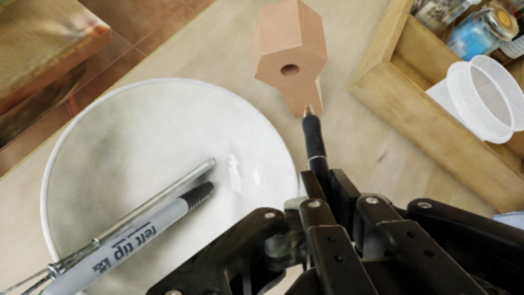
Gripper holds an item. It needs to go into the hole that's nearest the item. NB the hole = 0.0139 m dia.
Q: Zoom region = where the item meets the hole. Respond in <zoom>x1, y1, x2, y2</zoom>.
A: <zoom>260, 30, 400, 170</zoom>
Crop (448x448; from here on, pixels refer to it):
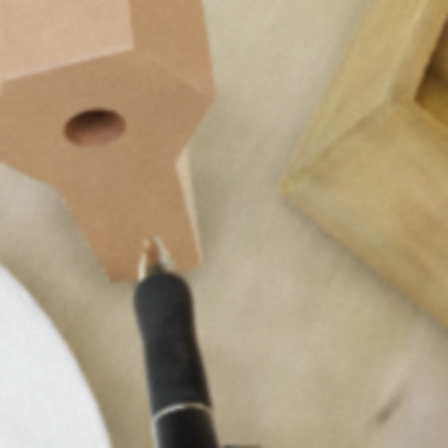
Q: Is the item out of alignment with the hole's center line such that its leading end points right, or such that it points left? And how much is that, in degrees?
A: Left, 2 deg
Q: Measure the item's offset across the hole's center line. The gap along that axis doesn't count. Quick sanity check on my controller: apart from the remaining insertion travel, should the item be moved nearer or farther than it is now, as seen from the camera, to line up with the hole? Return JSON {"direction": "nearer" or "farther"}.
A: {"direction": "farther"}
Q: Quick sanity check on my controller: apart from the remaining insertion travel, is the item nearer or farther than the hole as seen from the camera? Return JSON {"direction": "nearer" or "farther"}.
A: {"direction": "nearer"}
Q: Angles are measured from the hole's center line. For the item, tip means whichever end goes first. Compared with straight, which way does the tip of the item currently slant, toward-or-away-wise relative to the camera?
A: Away from the camera
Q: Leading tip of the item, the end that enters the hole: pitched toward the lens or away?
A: Away
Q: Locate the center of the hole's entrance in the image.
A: [94, 128]
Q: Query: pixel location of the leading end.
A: [151, 239]
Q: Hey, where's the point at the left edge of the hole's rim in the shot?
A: [63, 132]
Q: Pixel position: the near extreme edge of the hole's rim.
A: [92, 109]
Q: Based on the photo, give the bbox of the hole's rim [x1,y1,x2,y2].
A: [63, 109, 125, 146]
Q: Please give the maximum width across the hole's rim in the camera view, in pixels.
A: 63 px
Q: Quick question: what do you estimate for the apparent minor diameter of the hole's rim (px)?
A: 37 px
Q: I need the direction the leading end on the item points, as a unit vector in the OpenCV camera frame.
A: [-0.03, -0.79, 0.61]
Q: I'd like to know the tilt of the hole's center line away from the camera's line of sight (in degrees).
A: 55 deg
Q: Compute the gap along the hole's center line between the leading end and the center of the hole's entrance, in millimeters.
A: 31 mm
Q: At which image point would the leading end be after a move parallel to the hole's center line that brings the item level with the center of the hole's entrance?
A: [138, 117]
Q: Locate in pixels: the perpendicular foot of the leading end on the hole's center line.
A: [105, 250]
